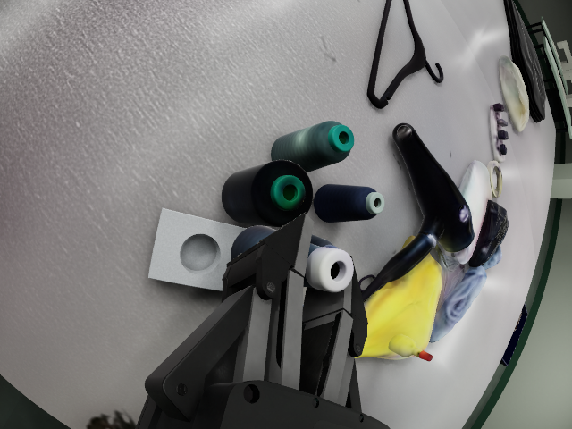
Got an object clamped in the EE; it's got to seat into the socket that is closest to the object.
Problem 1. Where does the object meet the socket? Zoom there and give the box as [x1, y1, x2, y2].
[140, 110, 370, 340]
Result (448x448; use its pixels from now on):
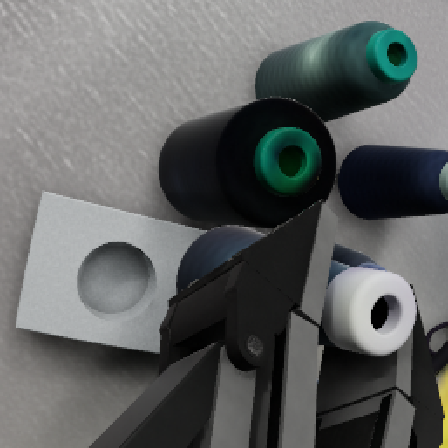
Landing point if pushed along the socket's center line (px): (164,251)
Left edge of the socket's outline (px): (77,284)
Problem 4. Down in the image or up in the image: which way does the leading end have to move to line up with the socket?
Down
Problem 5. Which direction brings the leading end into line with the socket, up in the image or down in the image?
Down
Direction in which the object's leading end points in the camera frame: [-0.48, 0.04, 0.87]
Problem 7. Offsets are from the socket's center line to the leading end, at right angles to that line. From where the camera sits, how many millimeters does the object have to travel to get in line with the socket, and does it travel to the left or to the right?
26.8 mm, to the left
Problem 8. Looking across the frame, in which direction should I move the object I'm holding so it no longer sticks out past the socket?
To the left.
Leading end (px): (229,282)
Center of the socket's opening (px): (117,282)
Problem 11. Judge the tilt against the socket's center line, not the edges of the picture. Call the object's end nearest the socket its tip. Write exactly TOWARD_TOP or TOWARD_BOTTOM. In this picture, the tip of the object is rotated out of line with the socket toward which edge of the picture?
TOWARD_BOTTOM
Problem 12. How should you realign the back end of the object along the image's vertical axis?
Tilt it down
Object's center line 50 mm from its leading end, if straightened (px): (289,310)
